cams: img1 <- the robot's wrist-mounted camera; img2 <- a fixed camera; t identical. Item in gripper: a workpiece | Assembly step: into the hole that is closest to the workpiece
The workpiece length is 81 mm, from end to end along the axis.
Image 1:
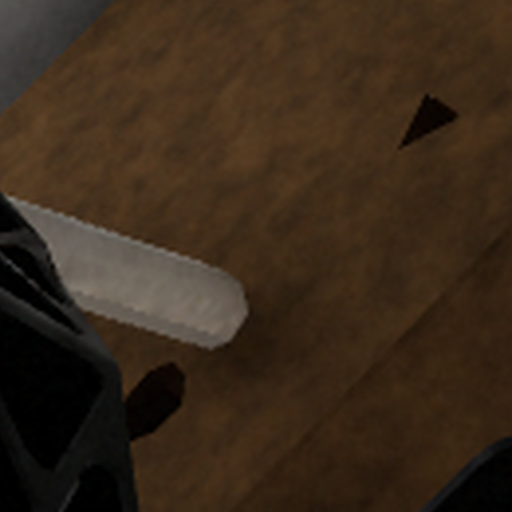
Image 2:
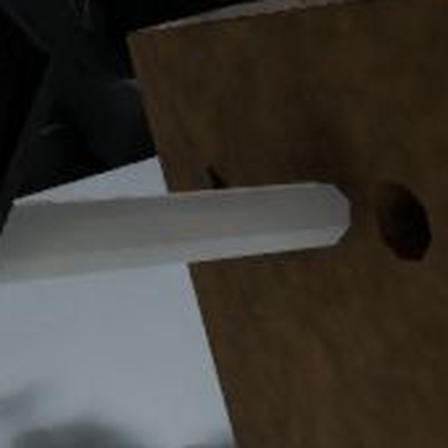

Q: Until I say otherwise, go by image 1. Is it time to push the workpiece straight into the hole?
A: No. Tilt the workpiece's back end 18° up in the image and 17° away from the camera, pivoting on its leading end. Shift the workpiece 10.2 mm down in the image and 0.9 mm away from the camera. Then guide it straight in.

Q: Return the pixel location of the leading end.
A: (218, 310)

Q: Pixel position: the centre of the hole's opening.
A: (151, 401)

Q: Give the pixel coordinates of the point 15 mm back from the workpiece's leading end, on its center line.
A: (105, 273)

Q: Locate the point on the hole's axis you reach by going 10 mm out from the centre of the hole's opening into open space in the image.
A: (81, 336)

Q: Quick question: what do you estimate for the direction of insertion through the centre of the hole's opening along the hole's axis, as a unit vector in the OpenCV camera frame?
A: [0.63, 0.67, 0.39]

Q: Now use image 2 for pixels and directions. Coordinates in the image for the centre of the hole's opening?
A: (401, 222)

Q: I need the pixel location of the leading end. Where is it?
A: (323, 215)

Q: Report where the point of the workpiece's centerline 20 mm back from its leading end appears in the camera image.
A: (172, 226)

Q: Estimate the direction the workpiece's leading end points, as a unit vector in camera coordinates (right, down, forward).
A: [0.63, 0.04, 0.77]

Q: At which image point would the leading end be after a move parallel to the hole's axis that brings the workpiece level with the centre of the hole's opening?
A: (338, 208)

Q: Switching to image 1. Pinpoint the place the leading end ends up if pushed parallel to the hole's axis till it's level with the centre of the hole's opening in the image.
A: (231, 322)
